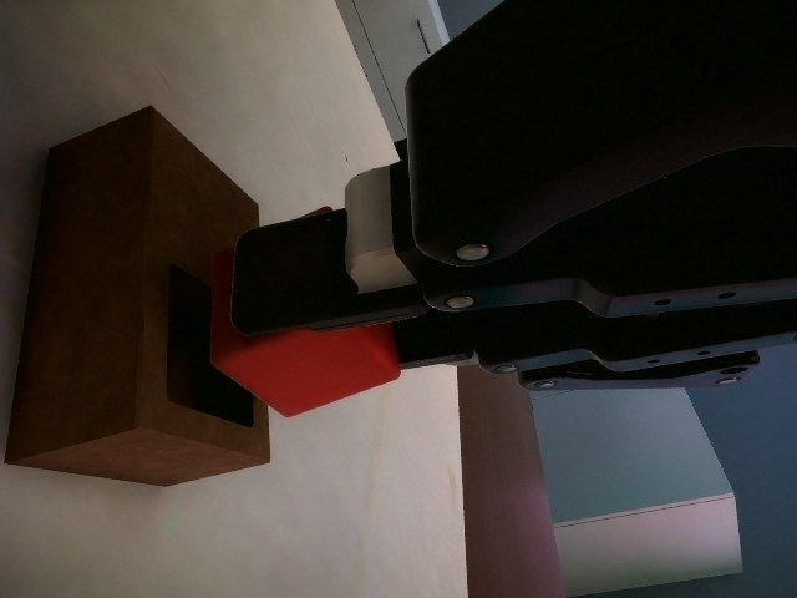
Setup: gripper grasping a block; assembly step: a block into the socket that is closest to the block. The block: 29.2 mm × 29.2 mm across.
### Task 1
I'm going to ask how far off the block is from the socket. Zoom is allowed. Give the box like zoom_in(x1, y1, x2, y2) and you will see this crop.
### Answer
zoom_in(70, 160, 400, 490)
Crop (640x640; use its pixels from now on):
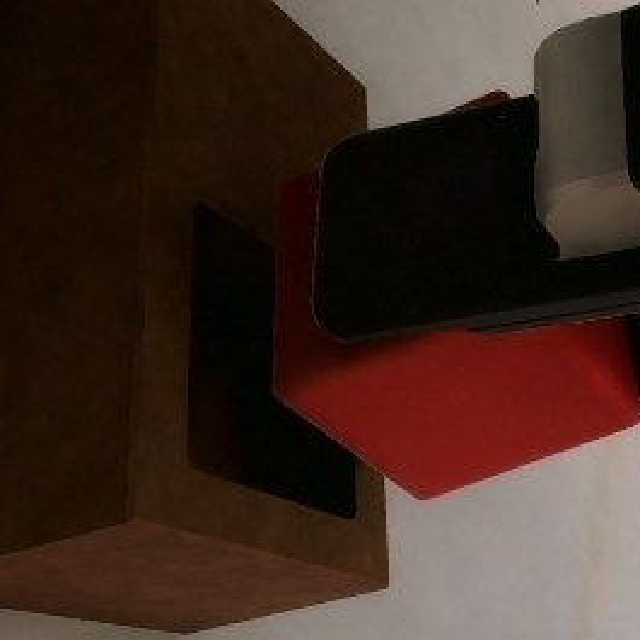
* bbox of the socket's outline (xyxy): [186, 198, 356, 522]
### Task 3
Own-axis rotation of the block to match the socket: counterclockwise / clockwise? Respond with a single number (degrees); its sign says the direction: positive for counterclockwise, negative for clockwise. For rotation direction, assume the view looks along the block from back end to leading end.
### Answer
+11
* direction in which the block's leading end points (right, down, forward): [-0.91, 0.35, 0.20]
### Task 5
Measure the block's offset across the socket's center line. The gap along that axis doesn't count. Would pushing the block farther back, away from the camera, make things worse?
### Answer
Yes
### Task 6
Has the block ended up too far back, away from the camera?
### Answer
Yes
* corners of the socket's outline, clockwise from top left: [194, 198], [348, 295], [356, 522], [186, 466]
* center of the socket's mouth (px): [279, 368]
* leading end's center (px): [347, 347]
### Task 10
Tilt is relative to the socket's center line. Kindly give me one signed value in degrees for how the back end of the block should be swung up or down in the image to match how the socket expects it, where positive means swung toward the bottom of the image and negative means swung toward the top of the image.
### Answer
+5°
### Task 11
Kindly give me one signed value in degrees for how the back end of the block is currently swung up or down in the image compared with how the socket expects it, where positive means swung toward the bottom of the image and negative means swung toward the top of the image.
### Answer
-5°
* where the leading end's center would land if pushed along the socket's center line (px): [295, 362]
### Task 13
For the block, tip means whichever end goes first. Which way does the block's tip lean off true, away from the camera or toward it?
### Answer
Toward
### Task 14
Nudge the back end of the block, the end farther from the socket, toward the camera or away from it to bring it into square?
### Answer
Toward the camera
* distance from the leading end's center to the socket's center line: 3.6 mm
